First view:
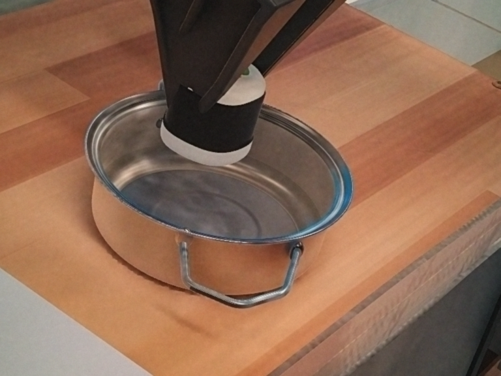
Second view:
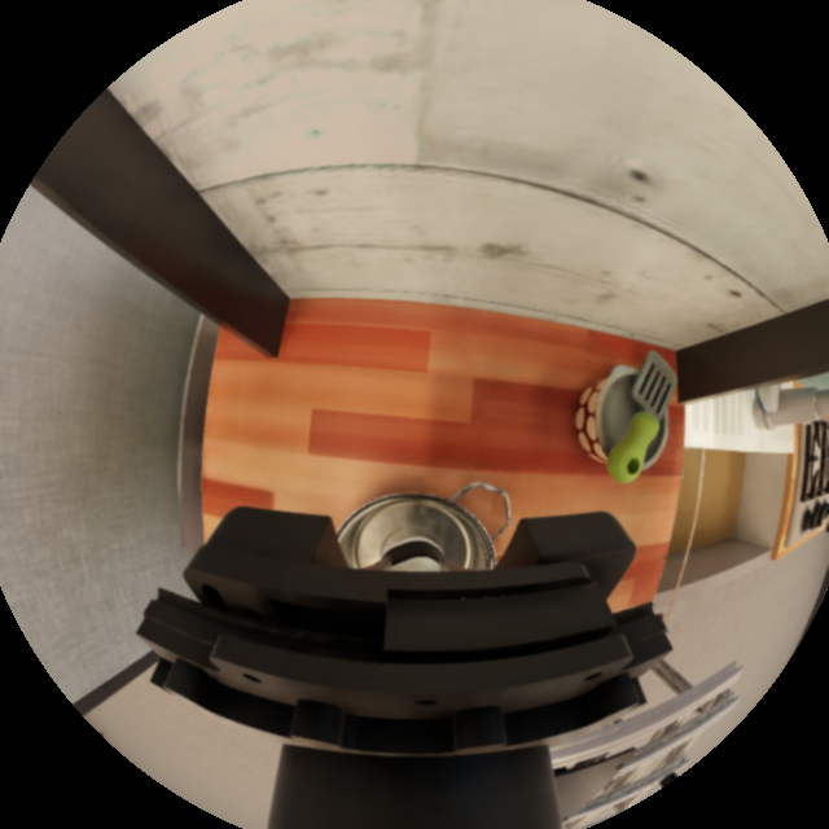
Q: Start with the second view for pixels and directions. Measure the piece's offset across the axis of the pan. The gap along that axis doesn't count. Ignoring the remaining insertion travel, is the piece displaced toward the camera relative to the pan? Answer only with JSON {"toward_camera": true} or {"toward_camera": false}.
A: {"toward_camera": true}
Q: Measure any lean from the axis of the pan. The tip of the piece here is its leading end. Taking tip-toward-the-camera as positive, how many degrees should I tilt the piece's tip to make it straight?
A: -3 degrees
